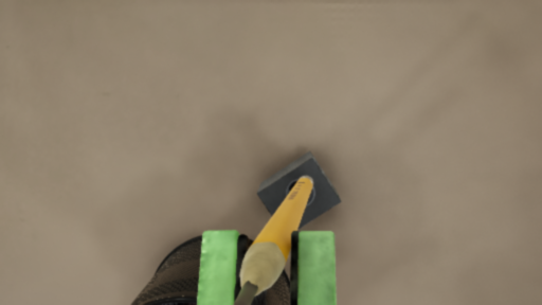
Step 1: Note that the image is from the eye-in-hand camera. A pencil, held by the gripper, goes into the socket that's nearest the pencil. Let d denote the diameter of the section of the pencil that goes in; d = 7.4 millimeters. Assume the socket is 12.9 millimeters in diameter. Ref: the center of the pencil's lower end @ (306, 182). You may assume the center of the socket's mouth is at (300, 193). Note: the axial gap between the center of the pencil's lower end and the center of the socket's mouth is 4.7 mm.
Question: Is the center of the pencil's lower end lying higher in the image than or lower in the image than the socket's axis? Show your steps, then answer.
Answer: Leading end at (306, 182), socket at (300, 193)
Gap along the axis ≈ 4.7 mm
Pushed straight in, it lands at (305, 180)
Its miss has a component of 12.3 px toward the top of the picture
Scale that way ≈ 2.04 px/mm
Offset = 12.3 / 2.04 = 6.0 mm
Final answer: higher
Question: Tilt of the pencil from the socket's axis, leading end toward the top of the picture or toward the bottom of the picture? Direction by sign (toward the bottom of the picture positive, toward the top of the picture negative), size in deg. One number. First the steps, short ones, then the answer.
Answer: Leading end at (306, 182)
50 mm back along its center line: (300, 194)
If it were straight, that would be at (309, 202)
The difference has a component of 8.1 px toward the top of the picture
At about 2.6 px/mm, that's 8.1 / 2.6 = 3.1 mm
Its back end leans asin(3.1 / 50) = 4° that way, so its leading end points toward the bottom of the picture
Final answer: 4
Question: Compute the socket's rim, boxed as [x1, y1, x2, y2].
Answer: [287, 180, 313, 206]
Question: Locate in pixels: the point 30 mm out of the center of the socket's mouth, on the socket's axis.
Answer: (301, 205)
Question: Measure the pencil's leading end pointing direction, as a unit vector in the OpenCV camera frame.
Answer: [0.11, -0.03, 0.99]
